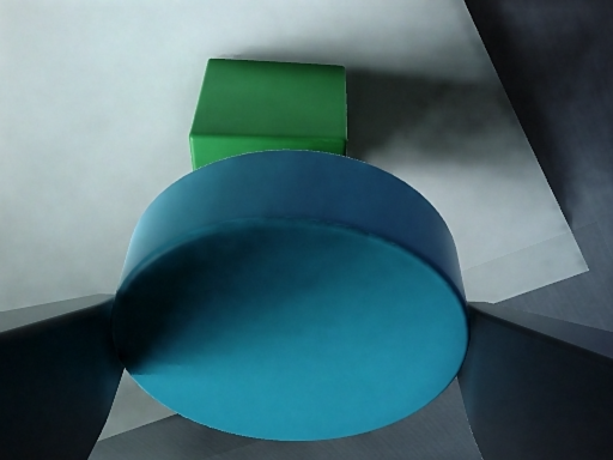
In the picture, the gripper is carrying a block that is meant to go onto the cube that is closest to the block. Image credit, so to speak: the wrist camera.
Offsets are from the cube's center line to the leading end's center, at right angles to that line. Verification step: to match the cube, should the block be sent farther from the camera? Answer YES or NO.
YES
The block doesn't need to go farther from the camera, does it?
Yes, it does.
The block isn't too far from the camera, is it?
No, it isn't.
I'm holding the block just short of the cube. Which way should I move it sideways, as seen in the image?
Left.
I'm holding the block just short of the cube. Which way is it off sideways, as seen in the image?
Right.
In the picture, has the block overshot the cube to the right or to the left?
It has overshot to the right.
